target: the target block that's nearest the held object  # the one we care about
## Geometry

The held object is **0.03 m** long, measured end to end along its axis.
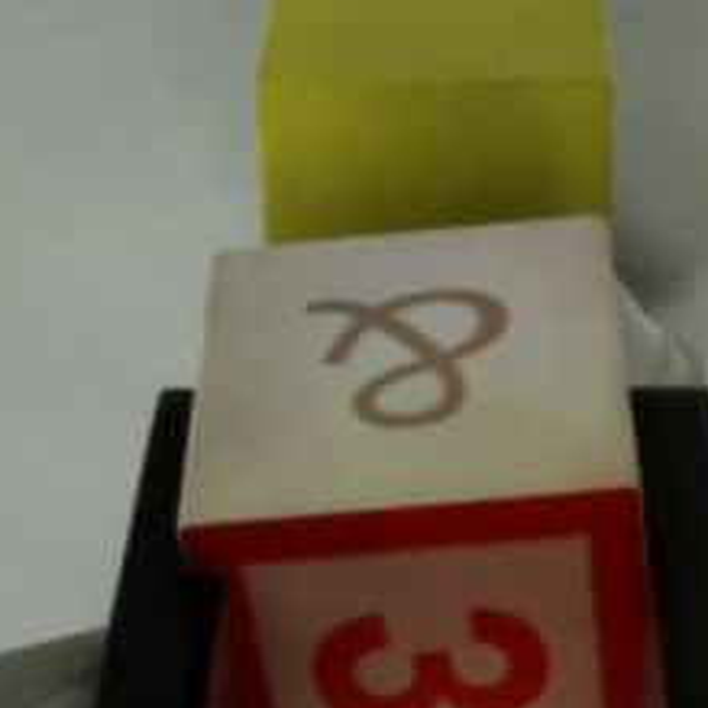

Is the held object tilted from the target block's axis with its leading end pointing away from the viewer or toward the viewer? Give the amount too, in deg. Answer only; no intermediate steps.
Toward, 7 degrees

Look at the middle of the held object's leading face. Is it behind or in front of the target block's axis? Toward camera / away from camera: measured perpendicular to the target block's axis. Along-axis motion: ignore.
Behind

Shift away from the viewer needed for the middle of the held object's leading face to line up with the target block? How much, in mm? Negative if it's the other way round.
-8

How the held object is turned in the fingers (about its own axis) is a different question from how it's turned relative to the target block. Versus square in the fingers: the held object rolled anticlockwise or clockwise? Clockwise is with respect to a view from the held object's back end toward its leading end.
Anticlockwise

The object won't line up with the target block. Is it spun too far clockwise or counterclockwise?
It's spun 5° too far counterclockwise.
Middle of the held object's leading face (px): (428, 378)
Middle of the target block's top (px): (436, 237)
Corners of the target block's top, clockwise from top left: (250, 79), (617, 76), (608, 384), (268, 386)
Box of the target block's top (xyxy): [250, 76, 617, 386]
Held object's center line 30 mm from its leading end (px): (432, 668)
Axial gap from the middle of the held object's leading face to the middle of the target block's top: 9 mm
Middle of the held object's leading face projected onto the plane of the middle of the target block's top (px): (429, 318)
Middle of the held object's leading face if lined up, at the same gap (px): (435, 295)
